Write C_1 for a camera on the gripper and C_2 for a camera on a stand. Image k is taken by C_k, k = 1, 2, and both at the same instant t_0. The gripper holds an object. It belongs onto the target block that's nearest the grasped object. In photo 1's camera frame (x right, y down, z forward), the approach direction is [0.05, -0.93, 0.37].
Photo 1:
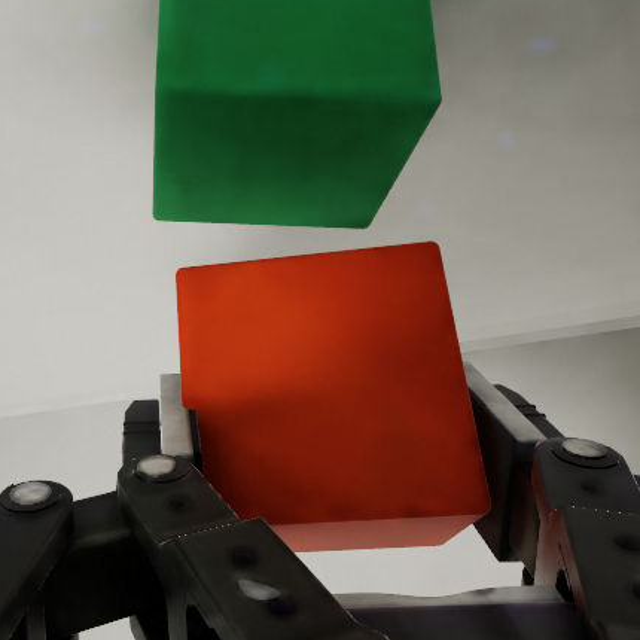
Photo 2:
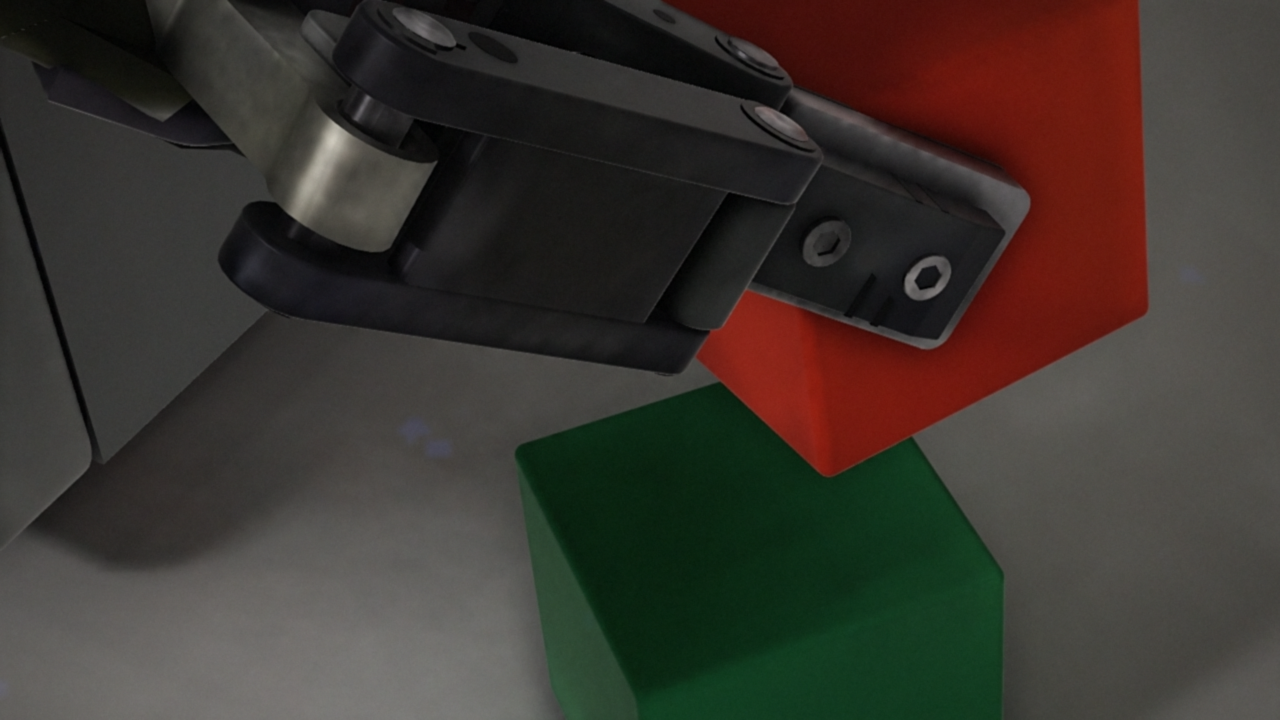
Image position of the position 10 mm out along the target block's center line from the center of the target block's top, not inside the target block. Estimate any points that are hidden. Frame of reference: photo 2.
[746, 449]
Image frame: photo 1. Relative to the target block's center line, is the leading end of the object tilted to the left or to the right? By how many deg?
5° left
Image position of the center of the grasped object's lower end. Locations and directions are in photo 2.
[879, 304]
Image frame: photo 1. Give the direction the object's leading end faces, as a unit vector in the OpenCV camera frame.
[-0.03, -0.91, 0.40]
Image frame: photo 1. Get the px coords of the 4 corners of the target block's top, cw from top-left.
[154, 91], [446, 102], [369, 231], [151, 223]
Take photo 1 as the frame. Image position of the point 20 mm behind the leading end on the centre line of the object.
[314, 390]
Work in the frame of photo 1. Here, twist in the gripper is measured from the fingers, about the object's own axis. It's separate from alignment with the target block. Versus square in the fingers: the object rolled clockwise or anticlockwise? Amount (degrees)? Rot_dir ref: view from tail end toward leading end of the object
8° anticlockwise
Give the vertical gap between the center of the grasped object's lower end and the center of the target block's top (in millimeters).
18.7
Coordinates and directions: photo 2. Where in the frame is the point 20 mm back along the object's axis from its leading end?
[865, 178]
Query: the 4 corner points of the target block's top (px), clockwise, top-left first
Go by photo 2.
[509, 442], [849, 335], [1009, 573], [637, 699]
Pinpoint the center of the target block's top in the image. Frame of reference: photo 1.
[276, 171]
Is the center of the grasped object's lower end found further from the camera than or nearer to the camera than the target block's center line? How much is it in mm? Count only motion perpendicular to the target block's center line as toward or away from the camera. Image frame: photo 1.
24.0 mm further
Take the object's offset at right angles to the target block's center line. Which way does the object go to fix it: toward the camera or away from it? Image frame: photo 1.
Toward the camera, 24.0 mm.
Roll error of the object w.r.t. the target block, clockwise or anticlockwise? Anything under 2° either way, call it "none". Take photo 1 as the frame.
anticlockwise
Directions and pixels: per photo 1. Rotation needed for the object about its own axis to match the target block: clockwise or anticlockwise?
clockwise
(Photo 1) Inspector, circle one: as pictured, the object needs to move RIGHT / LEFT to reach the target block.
Left
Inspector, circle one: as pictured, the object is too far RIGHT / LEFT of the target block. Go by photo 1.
Right
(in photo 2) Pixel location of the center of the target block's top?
[750, 505]
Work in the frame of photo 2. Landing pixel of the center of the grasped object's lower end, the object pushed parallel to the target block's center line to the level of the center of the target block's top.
[883, 410]
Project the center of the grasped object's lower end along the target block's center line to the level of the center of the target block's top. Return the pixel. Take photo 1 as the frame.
[300, 225]
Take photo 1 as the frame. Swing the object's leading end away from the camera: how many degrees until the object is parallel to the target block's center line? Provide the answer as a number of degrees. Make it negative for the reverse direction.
-1
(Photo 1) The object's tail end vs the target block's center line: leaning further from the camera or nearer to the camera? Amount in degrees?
1° nearer
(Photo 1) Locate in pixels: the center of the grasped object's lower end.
[303, 302]
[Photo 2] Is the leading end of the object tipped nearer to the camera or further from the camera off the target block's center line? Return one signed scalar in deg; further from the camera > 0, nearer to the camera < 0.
-3
